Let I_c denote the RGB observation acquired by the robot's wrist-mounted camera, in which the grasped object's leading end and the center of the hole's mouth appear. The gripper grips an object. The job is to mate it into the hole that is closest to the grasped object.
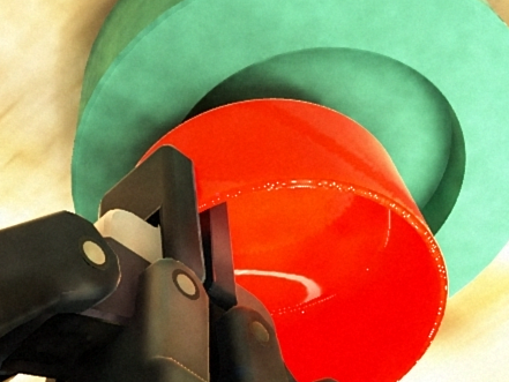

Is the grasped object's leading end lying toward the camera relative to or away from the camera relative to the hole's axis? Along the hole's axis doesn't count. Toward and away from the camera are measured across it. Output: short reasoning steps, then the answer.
Leading end at (260, 218), hole at (316, 183)
Gap along the axis ≈ 3.8 mm
Pushed straight in, it lands at (259, 209)
Its miss has a component of 12.0 px away from the camera
Scale that way ≈ 3.12 px/mm
Offset = 12.0 / 3.12 = 3.8 mm
=> away
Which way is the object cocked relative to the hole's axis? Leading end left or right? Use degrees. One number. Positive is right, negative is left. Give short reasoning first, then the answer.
Leading end at (260, 218)
30 mm back along its center line: (279, 304)
If it were straight, that would be at (276, 306)
The difference has a component of 3.2 px right
At about 4.59 px/mm, that's 3.2 / 4.59 = 0.7 mm
Its tail end leans asin(0.7 / 30) = 1° that way, so its leading end points left
=> -1
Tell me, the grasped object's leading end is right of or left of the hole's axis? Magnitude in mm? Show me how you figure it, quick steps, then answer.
Leading end at (260, 218), hole at (316, 183)
Gap along the axis ≈ 3.8 mm
Pushed straight in, it lands at (259, 209)
Its miss has a component of 61.1 px left
Scale that way ≈ 3.97 px/mm
Offset = 61.1 / 3.97 = 15.4 mm
=> left, 15.4 mm
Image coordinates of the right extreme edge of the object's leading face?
(398, 185)
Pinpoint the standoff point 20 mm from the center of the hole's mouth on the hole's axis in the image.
(330, 236)
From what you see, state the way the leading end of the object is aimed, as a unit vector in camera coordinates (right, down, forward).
[-0.15, -0.49, 0.86]
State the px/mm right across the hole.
4.0
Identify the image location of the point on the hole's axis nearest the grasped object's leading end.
(318, 193)
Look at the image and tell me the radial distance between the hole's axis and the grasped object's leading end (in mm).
15.8 mm
